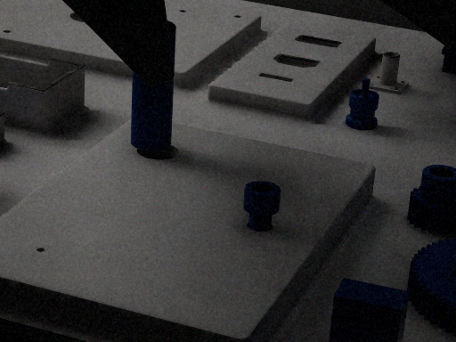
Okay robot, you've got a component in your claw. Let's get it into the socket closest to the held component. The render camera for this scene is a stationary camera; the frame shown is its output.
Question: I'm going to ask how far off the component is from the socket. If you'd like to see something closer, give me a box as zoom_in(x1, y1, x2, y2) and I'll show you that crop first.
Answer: zoom_in(90, 60, 210, 180)
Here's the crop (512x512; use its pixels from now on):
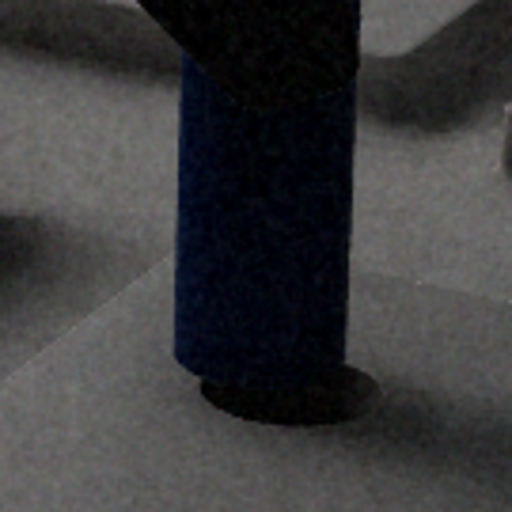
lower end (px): (259, 357)
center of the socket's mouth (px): (292, 389)
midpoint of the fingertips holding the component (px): (290, 56)
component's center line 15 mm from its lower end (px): (264, 207)
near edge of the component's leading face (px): (257, 392)
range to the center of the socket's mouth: 51.7 cm
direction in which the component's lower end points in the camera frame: [-0.06, 0.91, 0.41]
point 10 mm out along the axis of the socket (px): (297, 289)
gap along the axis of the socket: 2.7 mm
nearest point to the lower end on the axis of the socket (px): (293, 362)
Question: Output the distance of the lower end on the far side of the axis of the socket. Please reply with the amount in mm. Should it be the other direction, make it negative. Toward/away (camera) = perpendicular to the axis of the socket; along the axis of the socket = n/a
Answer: 0.7
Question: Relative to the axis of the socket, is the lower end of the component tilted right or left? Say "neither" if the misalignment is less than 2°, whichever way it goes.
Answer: neither
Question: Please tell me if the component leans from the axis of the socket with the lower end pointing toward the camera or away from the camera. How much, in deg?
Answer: 1° away
